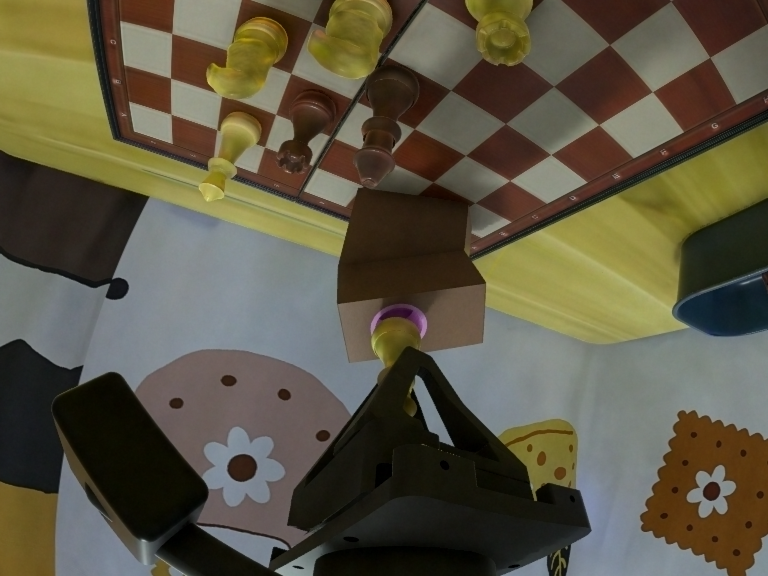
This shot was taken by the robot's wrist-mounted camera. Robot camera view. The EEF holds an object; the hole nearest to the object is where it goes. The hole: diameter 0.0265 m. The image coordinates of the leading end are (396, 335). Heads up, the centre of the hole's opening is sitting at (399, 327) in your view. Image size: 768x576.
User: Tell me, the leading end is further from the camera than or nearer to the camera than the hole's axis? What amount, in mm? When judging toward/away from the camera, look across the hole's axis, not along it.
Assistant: 3 mm nearer

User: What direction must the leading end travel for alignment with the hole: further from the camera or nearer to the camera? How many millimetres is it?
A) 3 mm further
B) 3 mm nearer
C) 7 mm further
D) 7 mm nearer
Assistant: A

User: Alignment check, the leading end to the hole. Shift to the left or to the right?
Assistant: Right

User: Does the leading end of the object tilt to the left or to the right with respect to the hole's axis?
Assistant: Right

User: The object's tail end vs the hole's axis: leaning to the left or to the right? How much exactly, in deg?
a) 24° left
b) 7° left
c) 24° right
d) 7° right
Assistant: b

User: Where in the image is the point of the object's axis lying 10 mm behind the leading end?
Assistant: (396, 347)

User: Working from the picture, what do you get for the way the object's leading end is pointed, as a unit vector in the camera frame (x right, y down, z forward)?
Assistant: [0.03, -0.51, 0.86]

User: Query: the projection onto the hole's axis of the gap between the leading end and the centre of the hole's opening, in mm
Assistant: 10

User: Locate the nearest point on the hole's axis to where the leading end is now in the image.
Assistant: (401, 338)

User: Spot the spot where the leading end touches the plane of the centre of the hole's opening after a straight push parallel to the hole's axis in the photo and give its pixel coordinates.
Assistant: (394, 324)

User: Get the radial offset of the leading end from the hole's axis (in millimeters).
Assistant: 4
